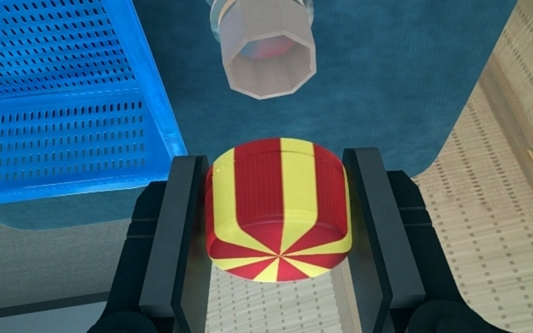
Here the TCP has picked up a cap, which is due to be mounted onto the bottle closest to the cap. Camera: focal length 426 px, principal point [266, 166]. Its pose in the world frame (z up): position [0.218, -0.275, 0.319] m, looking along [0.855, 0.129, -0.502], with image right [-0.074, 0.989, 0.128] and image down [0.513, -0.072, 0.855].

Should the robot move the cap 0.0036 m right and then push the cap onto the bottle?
No. Tilt the cap's back end 5° right and 8° away from the camera, pivoting on its leading end. Then make that move, and guide it straight on.

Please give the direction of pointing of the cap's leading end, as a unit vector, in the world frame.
[0.13, 0.11, -0.99]

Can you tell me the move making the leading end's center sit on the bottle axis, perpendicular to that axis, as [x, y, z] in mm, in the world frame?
[-0.2, 3.6, 0.0]

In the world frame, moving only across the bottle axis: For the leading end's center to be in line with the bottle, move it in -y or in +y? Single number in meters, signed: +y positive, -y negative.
0.0036
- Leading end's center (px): [276, 183]
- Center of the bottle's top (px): [271, 68]
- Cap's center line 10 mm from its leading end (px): [277, 221]
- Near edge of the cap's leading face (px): [268, 137]
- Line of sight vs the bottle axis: 47°
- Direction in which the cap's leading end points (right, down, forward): [-0.03, -0.79, 0.62]
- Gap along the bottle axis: 0.0351 m
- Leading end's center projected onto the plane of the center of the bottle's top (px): [257, 69]
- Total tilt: 10°
